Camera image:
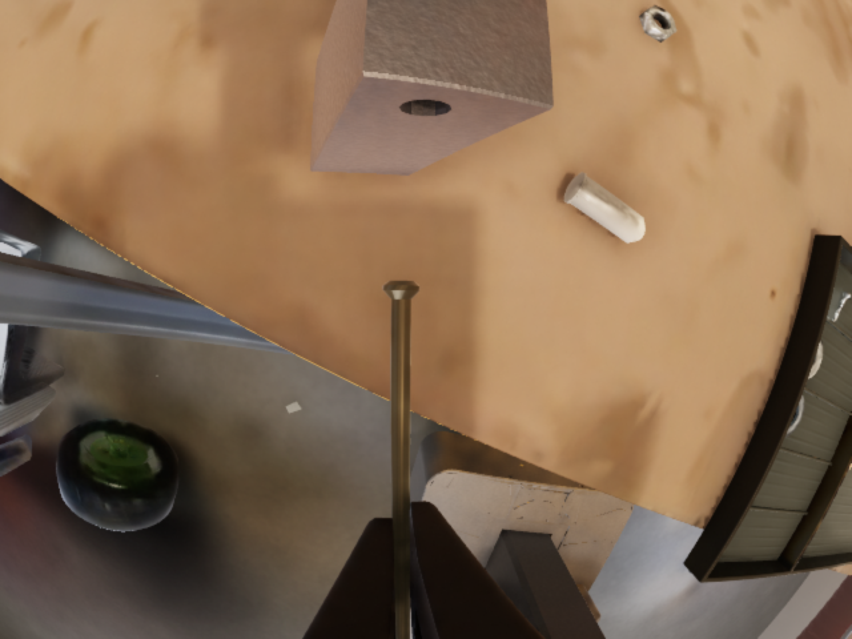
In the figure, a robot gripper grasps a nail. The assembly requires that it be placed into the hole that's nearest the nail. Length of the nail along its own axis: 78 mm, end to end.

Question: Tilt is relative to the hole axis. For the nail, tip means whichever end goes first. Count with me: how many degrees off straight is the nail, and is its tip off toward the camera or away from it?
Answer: 6.1 degrees, away from the camera.

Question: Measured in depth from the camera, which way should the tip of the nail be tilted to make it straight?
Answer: Toward the camera

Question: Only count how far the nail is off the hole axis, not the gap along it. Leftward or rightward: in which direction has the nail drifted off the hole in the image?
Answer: Leftward

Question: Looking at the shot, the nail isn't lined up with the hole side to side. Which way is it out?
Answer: Left

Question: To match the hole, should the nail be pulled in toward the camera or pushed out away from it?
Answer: Pushed out

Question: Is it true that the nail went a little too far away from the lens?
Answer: No
